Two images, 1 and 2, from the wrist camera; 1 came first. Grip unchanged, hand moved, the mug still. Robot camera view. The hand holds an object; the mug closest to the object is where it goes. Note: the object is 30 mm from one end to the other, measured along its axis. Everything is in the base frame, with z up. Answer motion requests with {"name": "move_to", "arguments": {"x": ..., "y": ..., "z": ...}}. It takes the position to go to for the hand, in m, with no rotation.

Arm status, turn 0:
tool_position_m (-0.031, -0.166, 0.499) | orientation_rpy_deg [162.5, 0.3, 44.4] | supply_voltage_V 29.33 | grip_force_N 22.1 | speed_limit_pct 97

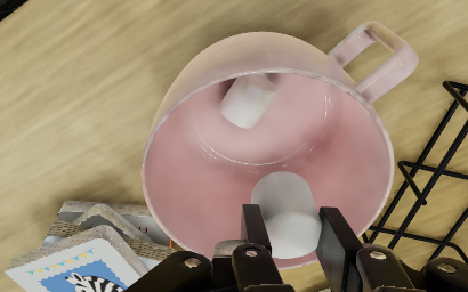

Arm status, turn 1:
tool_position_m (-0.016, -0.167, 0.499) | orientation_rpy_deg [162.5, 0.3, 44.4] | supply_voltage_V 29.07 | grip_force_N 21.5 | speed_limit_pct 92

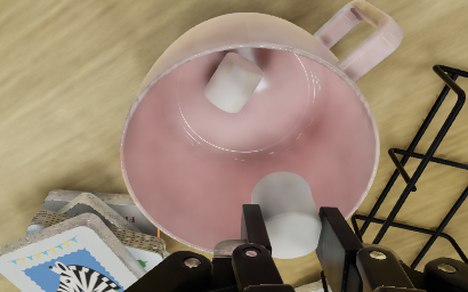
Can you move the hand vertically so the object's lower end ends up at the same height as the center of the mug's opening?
{"name": "move_to", "arguments": {"x": -0.016, "y": -0.167, "z": 0.484}}
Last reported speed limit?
92%
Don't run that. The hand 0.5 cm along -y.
{"name": "move_to", "arguments": {"x": -0.016, "y": -0.172, "z": 0.499}}
